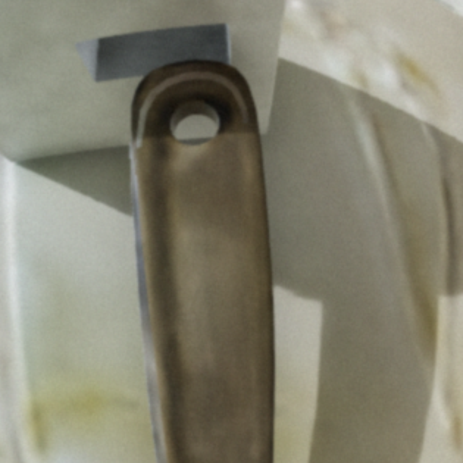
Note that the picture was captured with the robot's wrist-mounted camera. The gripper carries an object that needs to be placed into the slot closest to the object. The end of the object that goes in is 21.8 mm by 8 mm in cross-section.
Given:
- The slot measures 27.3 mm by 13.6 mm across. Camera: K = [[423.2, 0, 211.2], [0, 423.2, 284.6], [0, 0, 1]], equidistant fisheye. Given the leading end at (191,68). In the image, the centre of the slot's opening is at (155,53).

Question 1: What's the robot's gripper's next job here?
Tilt the object's tail end 7.6° towards the camera, pivoting on its leading end. Shift the object 6.6 mm left and 2.2 mm towards the camera. Then slide it straight in.
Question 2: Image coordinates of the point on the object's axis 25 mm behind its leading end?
(197,196)
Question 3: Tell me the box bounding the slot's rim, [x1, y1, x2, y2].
[72, 23, 230, 82]
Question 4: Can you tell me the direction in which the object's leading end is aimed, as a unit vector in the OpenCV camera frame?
[-0.05, -1.00, -0.02]
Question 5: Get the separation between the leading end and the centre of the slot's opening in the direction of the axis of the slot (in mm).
2.2
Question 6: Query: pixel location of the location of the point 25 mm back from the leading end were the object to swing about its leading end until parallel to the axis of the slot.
(197,191)
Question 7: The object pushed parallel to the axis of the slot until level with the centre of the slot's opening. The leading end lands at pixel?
(191,59)
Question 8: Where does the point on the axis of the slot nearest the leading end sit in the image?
(155,62)
